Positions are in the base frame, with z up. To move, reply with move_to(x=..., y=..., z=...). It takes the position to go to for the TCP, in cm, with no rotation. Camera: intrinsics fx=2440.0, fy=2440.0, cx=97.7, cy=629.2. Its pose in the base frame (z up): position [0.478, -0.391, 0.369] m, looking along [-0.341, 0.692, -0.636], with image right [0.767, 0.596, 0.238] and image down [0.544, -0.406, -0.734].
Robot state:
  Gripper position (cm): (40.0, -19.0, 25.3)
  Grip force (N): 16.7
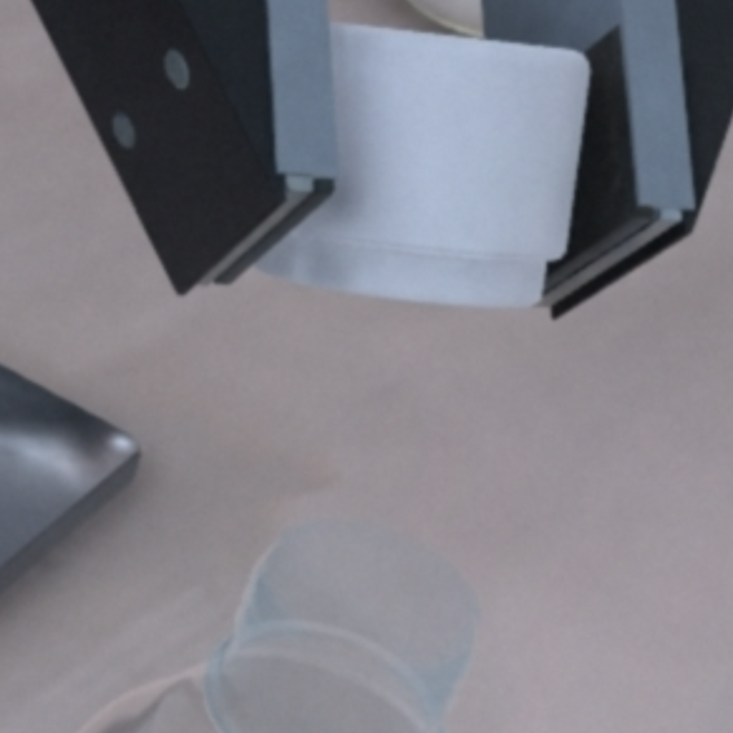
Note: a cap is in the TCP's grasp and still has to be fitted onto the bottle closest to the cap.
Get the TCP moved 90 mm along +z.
move_to(x=40.0, y=-19.0, z=34.3)
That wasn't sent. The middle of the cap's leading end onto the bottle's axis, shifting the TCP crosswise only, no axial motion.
move_to(x=40.8, y=-18.3, z=25.3)
